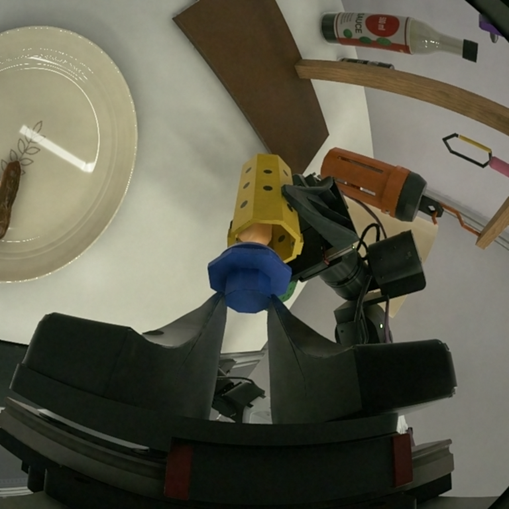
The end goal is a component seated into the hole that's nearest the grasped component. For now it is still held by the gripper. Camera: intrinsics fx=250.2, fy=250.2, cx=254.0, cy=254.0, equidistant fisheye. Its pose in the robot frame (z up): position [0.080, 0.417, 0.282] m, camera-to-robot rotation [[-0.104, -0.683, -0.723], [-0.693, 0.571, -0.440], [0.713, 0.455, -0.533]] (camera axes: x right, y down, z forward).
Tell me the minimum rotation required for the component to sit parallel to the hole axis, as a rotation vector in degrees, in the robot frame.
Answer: [0, 0, 0]

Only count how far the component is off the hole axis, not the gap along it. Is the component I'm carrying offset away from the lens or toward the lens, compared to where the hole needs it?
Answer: It's offset toward the lens.

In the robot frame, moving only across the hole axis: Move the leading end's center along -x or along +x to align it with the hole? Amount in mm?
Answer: -x, 6.6 mm

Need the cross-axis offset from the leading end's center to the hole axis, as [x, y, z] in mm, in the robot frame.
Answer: [-6.6, -5.4, 6.0]
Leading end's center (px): (250, 261)
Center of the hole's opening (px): (264, 246)
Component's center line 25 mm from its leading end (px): (247, 296)
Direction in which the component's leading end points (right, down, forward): [0.04, -0.73, 0.68]
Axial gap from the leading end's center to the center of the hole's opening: 19.6 mm
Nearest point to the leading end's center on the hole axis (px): (264, 268)
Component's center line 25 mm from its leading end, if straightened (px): (247, 296)
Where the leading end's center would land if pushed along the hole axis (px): (251, 239)
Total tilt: 0 deg
